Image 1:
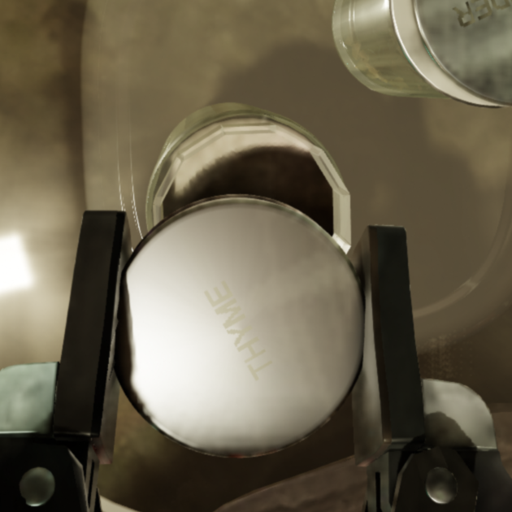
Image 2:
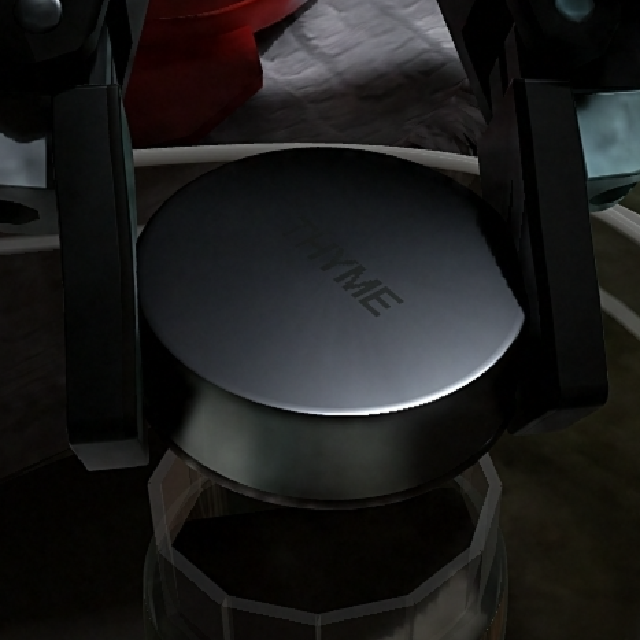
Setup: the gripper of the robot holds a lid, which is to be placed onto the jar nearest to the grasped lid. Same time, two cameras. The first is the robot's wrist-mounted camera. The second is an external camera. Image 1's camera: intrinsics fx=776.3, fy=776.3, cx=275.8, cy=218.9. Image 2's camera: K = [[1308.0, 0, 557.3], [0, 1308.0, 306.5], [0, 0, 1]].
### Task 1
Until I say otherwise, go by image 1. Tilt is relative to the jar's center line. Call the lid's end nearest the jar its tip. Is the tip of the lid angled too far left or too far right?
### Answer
Too far right
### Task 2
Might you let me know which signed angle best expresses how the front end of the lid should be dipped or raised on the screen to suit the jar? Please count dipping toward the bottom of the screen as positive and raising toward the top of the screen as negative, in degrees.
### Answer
-7°
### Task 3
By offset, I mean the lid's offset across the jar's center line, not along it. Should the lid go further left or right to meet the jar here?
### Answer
right
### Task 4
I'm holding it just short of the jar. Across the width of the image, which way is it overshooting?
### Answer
To the left.
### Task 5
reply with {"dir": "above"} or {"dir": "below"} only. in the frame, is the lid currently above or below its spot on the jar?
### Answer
{"dir": "below"}
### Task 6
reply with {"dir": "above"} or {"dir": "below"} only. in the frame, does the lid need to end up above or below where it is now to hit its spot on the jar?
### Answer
{"dir": "above"}
